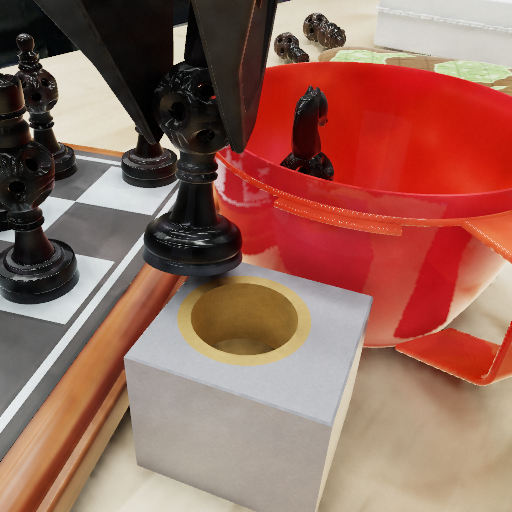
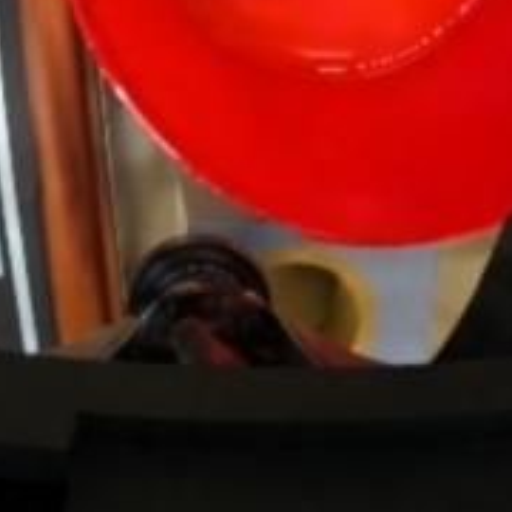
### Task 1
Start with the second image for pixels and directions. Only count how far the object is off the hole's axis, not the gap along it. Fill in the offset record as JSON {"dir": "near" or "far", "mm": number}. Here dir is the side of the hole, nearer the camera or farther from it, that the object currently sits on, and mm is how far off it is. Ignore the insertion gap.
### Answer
{"dir": "near", "mm": 16.3}
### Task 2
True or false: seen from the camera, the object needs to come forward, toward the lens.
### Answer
False
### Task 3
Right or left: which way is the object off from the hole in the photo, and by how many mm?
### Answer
Left, 17.9 mm
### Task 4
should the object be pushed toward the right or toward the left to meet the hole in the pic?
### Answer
toward the right
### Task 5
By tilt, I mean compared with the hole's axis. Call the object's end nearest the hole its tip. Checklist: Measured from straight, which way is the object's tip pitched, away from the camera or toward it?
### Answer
The tip is pitched 12° away from the camera.
